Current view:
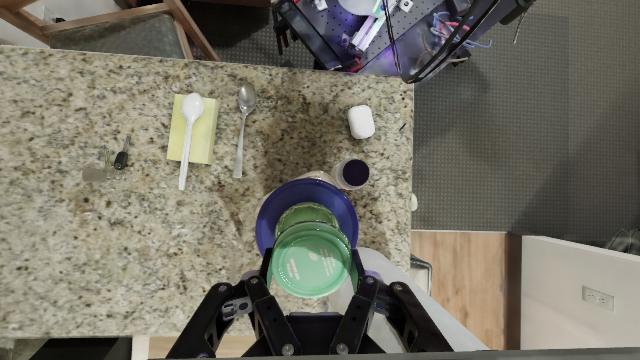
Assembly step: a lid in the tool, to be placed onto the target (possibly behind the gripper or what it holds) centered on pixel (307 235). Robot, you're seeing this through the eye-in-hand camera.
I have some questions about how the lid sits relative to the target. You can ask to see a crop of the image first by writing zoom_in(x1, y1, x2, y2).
zoom_in(230, 170, 380, 320)
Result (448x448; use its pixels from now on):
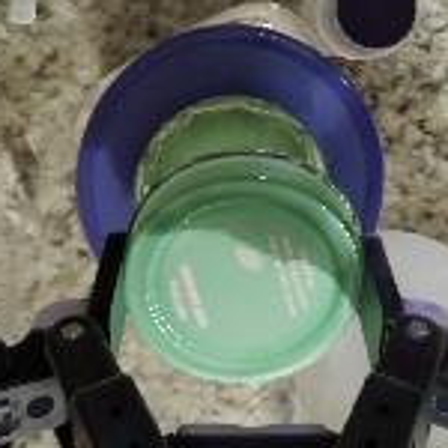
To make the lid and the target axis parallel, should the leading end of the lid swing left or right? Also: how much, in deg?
Left, 1°
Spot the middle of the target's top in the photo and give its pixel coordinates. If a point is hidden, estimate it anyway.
(232, 196)
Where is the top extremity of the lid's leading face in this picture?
(244, 146)
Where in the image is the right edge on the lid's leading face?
(362, 253)
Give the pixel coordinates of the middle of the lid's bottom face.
(244, 255)
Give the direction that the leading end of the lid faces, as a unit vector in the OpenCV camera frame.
[-0.05, -0.28, 0.96]
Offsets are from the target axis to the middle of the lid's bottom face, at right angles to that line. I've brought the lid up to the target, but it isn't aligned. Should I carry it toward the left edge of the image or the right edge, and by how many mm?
The left edge, 3 mm
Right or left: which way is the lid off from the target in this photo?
It's off to the right.
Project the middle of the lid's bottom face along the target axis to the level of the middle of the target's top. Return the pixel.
(240, 231)
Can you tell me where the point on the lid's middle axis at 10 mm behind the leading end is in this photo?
(244, 275)
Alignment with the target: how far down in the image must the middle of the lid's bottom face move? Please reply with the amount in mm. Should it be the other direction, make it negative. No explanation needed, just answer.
-12
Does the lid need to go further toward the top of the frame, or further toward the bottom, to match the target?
Further toward the top
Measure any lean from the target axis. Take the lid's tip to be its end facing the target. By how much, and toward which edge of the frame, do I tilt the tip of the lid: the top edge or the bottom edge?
18° toward the bottom edge
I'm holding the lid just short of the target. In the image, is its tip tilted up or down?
Up
